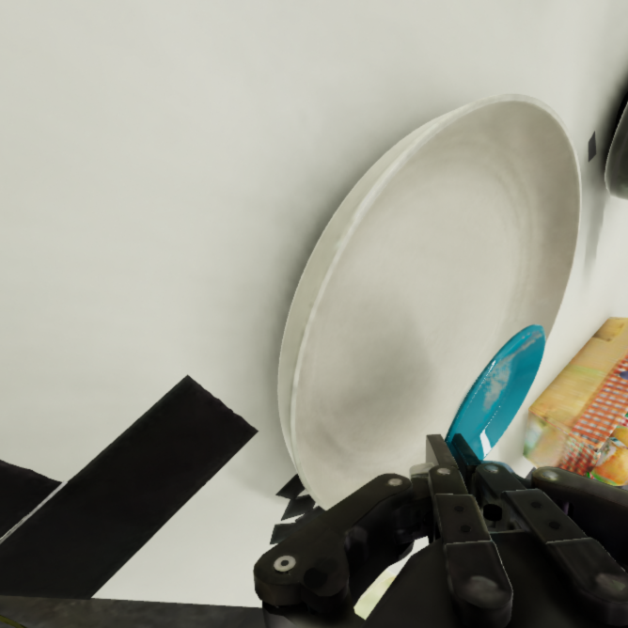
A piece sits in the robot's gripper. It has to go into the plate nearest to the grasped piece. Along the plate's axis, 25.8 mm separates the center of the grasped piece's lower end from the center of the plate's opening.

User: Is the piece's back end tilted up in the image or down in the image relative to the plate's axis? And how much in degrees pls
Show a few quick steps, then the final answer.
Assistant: Leading end at (479, 400)
10 mm back along its center line: (494, 409)
If it were straight, that would be at (494, 409)
The difference has a component of 0.4 px down in the image
At about 1.84 px/mm, that's 0.4 / 1.84 = 0.2 mm
Its back end leans asin(0.2 / 10) = 1° that way, so its leading end points up in the image
Answer: Down, 1 deg
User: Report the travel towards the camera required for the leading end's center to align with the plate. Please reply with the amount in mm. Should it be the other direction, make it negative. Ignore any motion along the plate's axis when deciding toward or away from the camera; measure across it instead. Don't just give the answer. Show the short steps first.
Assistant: Leading end at (479, 400), plate at (468, 357)
Gap along the axis ≈ 25.8 mm
Pushed straight in, it lands at (443, 381)
Its miss has a component of 10.3 px towards the camera
Scale that way ≈ 0.76 px/mm
Offset = 10.3 / 0.76 = 13.6 mm
Answer: -13.6
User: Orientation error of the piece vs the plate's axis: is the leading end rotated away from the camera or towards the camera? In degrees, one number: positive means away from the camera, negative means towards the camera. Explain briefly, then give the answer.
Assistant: If it were straight, the piece would be seen about 68° from end-on
It's seen about 73° from end-on
Its back end leans 73 - 68 = 5° away from the camera, so its leading end points towards the camera
Answer: -5
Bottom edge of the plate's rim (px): (378, 517)
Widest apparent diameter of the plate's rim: 452 px
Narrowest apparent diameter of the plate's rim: 221 px
